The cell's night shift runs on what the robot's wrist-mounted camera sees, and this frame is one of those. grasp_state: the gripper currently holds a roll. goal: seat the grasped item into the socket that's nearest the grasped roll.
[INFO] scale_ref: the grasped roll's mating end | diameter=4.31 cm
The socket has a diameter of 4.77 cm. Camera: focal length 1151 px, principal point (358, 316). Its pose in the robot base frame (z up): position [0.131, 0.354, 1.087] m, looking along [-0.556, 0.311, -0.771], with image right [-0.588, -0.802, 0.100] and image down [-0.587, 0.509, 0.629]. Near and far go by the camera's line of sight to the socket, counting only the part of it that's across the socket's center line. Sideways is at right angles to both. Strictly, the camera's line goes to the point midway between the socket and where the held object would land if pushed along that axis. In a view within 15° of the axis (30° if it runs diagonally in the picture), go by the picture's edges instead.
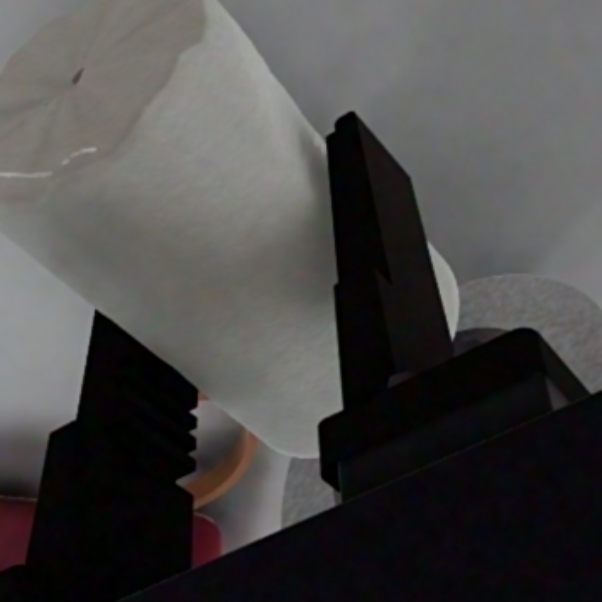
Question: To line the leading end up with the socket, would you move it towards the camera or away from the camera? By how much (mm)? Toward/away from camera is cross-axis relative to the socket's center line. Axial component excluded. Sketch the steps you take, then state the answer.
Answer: Leading end at (350, 347), socket at (437, 433)
Gap along the axis ≈ 27.2 mm
Pushed straight in, it lands at (438, 432)
Its miss has a component of 0.3 px towards the camera
Scale that way ≈ 3.59 px/mm
Offset = 0.3 / 3.59 = 0.1 mm
=> 0.1 mm away

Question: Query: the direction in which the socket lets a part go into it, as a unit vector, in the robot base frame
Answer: [-1.00, 0.00, 0.00]

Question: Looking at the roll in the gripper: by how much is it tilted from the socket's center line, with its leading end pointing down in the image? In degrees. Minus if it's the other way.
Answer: 0

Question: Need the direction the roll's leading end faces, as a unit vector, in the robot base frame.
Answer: [-1.00, 0.03, -0.09]

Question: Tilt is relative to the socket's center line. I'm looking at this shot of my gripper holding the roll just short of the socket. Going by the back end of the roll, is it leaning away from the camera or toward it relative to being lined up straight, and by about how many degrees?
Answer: Toward the camera, 5°

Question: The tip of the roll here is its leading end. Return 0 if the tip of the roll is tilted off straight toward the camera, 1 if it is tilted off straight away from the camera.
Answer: 1

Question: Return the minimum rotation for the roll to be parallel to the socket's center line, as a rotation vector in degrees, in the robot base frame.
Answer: [0, 5, 2]
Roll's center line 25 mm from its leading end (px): (261, 262)
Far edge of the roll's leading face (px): (296, 295)
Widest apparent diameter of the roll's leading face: 255 px
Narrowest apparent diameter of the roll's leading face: 162 px
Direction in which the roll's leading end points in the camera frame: [0.55, 0.55, 0.63]
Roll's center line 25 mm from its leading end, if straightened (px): (256, 256)
